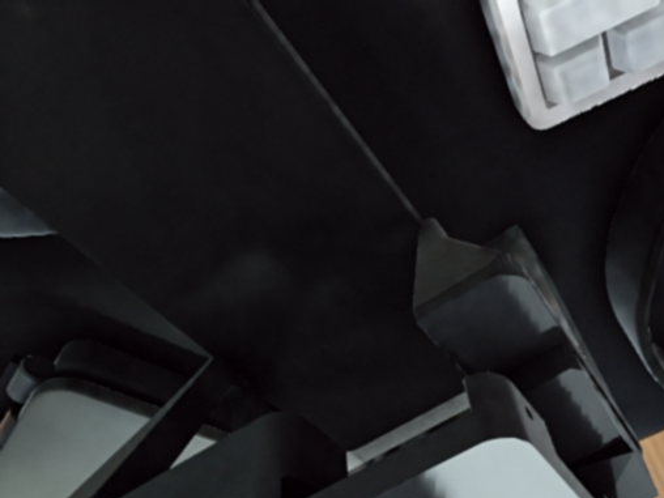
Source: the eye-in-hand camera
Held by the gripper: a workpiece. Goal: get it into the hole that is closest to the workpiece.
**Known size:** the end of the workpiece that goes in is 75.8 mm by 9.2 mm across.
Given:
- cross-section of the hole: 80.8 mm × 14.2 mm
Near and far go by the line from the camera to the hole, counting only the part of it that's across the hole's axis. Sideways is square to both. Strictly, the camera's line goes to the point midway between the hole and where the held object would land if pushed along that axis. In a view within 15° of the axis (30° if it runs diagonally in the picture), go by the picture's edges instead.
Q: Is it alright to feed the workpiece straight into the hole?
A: Yes. It's lined up and straight, so guide it straight in.
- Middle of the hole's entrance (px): (433, 409)
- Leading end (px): (426, 403)
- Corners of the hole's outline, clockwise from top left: (340, 443), (528, 342), (540, 370), (341, 474)
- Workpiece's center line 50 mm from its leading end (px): (341, 316)
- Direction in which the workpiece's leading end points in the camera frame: [0.53, 0.62, 0.58]
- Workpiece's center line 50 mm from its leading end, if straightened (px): (341, 317)
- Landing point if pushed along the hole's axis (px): (430, 408)
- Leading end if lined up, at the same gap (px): (429, 405)
